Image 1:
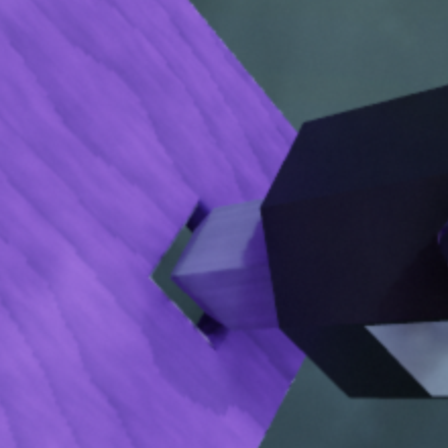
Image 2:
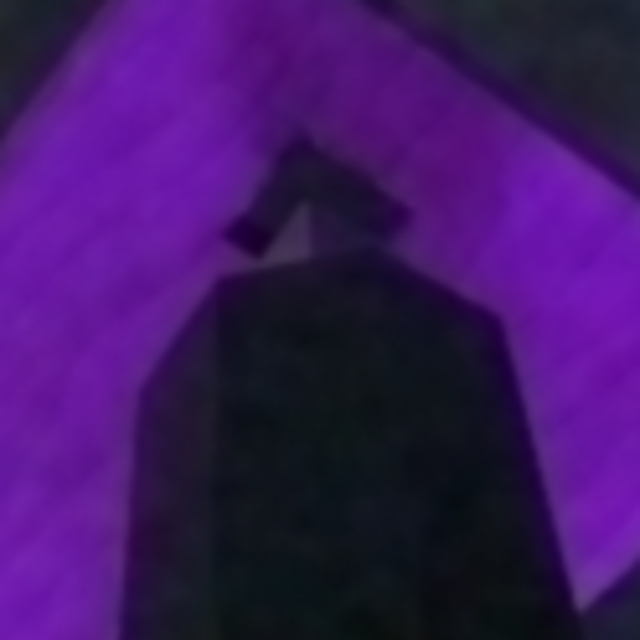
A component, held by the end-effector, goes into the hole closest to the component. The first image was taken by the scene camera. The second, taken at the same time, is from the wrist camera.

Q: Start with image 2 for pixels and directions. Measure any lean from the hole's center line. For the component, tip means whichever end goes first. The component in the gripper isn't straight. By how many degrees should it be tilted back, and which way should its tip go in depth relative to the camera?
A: 2°, tip toward the camera

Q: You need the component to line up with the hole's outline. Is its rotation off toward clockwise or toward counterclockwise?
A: It's off toward counterclockwise.

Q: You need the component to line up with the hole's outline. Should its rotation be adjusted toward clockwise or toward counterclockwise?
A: It should be adjusted toward clockwise.

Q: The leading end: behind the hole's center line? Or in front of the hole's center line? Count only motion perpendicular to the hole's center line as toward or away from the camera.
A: behind

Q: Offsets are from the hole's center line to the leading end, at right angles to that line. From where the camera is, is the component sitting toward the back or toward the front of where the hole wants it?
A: back
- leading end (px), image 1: (201, 271)
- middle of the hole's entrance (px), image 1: (208, 272)
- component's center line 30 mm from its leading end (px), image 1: (408, 244)
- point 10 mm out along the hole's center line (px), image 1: (265, 264)
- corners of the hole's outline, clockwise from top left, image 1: (201, 201), (260, 268), (215, 345), (151, 276)
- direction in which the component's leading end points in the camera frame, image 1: [-0.66, 0.22, 0.72]
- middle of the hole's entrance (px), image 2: (317, 224)
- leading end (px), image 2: (320, 250)
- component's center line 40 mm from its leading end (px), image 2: (347, 554)
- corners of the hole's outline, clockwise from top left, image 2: (304, 137), (415, 211), (330, 307), (220, 237)
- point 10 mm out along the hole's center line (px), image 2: (322, 288)
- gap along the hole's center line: 1.1 mm
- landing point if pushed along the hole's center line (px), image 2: (320, 244)
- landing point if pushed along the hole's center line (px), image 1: (195, 272)

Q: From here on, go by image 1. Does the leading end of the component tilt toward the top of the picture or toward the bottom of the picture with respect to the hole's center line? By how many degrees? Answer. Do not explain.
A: 0°
